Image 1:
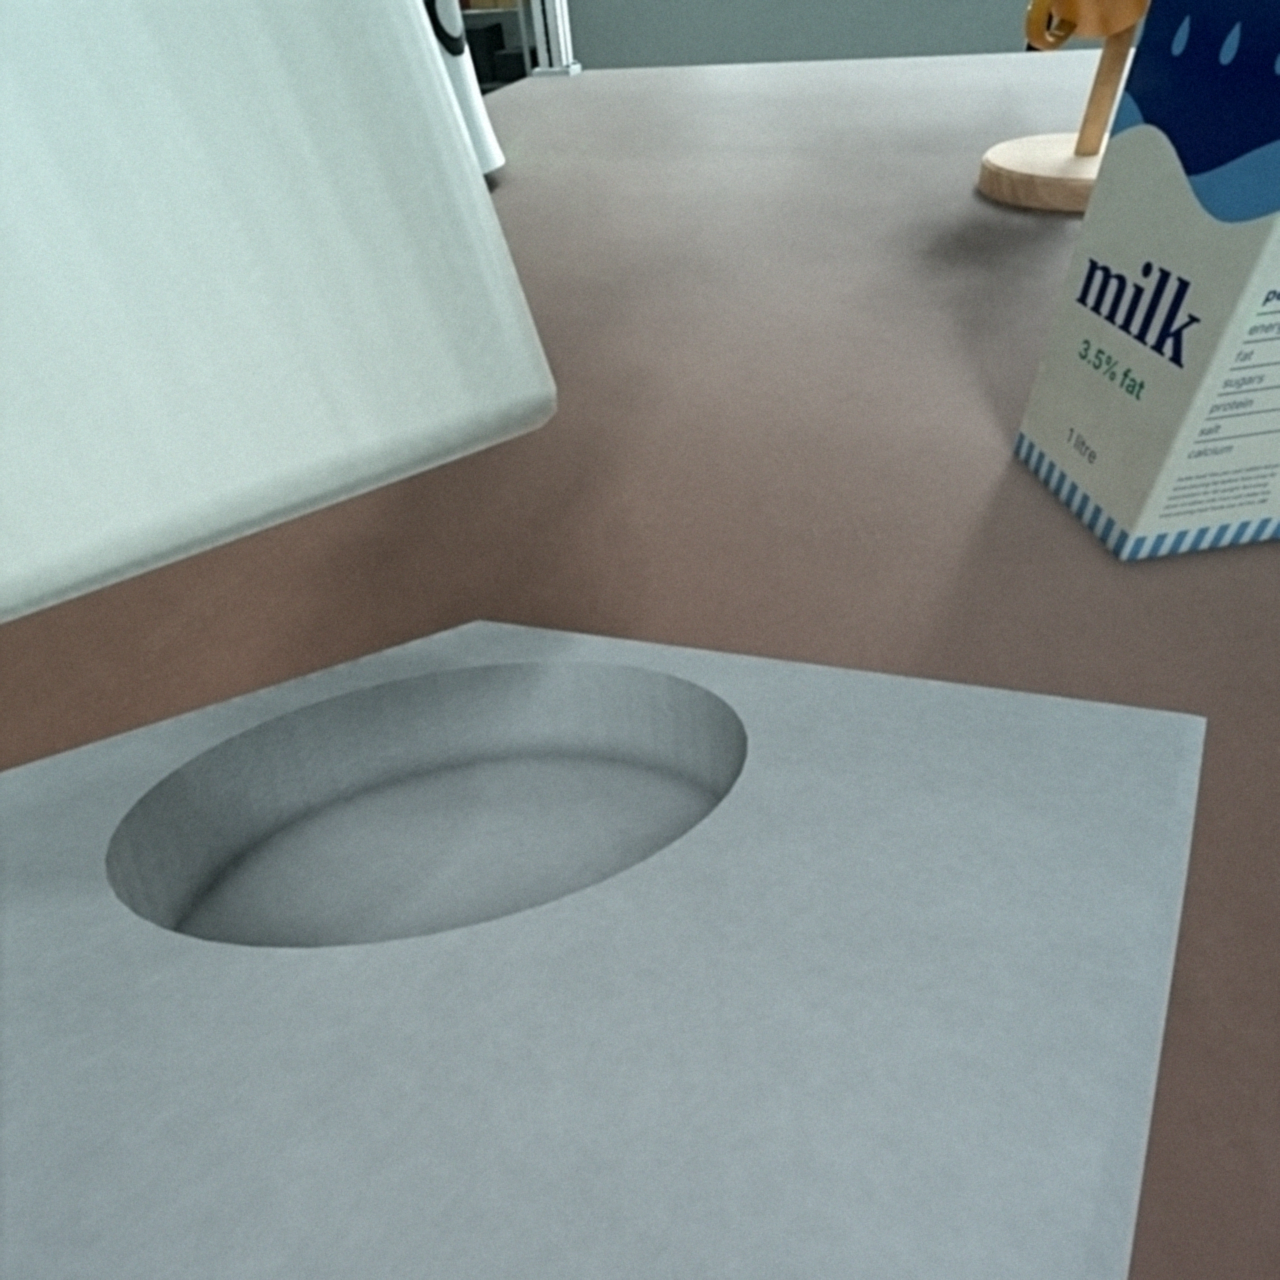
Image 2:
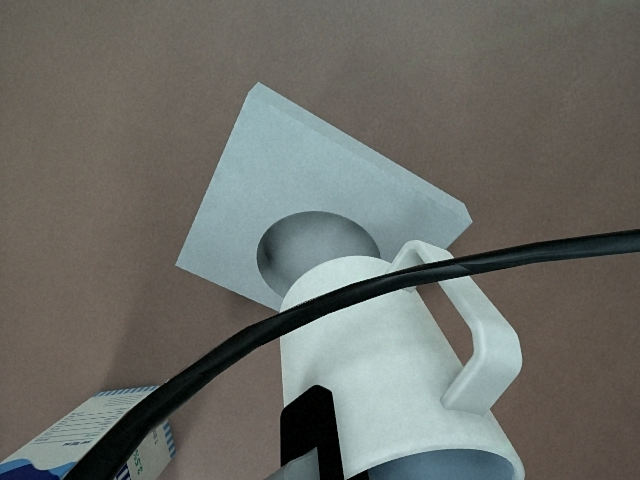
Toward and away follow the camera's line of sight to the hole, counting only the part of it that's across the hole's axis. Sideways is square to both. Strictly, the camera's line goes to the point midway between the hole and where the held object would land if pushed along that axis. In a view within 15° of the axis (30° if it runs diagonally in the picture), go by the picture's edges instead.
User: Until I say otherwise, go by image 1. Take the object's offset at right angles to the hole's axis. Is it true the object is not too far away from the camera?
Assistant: No
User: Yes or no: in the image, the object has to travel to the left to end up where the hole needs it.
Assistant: No
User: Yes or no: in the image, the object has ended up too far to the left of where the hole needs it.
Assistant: Yes
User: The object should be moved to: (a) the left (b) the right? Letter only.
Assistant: b
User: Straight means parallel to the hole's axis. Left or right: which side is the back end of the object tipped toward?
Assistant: Left
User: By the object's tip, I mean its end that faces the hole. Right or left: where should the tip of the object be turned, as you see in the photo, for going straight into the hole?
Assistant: left
